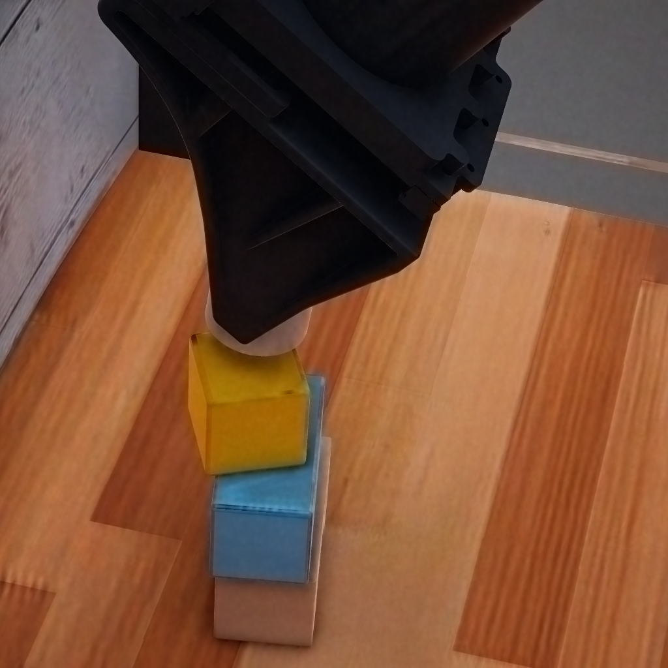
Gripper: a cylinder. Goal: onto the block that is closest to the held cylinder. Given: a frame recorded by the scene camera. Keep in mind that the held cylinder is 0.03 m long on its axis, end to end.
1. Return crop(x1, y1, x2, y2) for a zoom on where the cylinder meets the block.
crop(150, 270, 380, 500)
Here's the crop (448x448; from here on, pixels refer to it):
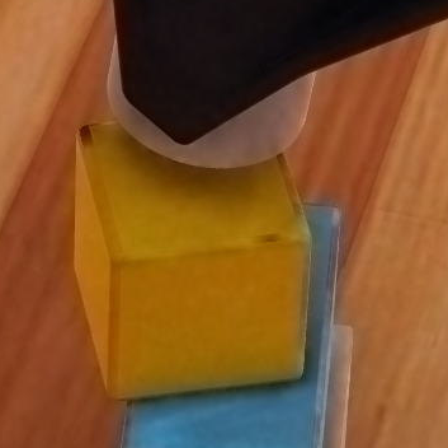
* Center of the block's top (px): [193, 178]
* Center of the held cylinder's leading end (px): [206, 101]
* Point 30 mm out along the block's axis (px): [199, 18]
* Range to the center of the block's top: 67.0 cm
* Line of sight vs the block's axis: 48.4°
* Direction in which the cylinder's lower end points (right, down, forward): [-0.17, 0.73, 0.67]
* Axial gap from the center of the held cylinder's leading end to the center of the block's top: 10 mm
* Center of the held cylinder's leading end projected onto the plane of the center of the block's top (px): [204, 152]
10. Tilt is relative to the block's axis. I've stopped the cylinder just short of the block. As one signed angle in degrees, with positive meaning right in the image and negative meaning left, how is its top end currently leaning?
6.4°
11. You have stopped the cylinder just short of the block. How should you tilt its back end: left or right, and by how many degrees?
Left, 6.4°
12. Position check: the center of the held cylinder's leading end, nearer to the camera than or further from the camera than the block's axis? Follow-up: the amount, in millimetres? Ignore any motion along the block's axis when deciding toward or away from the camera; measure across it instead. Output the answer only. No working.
Further, 6 mm
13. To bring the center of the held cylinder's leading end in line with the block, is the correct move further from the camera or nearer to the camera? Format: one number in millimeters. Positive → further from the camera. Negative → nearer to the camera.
-6
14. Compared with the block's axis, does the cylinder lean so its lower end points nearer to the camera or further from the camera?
Further
